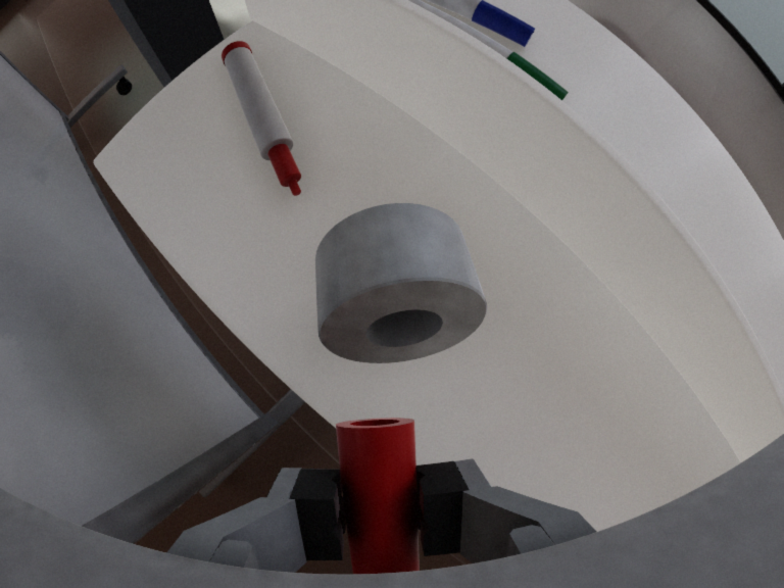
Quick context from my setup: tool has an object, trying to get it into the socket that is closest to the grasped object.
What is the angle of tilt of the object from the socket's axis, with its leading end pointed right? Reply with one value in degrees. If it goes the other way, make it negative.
+5.5
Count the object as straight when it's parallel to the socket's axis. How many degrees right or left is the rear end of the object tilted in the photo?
5.5° left.
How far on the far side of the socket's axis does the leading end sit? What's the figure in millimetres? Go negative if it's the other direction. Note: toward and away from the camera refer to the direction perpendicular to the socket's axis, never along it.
-1.1
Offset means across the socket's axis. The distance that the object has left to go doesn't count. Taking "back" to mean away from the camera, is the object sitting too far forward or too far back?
too far forward
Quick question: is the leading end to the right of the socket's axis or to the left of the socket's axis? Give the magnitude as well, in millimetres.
Left, 11.2 mm
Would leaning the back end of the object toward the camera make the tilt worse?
No
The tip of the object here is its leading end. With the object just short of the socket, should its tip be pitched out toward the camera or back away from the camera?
Back away from the camera
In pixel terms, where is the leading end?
(375, 422)
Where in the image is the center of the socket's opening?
(404, 330)
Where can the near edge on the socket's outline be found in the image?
(403, 310)
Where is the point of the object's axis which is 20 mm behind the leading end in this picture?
(380, 499)
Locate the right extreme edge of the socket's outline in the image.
(442, 323)
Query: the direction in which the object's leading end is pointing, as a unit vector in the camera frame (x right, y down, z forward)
[-0.06, -0.97, 0.24]
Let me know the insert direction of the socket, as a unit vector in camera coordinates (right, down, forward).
[-0.15, -0.83, 0.54]
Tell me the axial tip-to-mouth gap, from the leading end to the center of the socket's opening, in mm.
24.1 mm
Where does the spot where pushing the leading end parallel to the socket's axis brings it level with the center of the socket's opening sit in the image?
(363, 334)
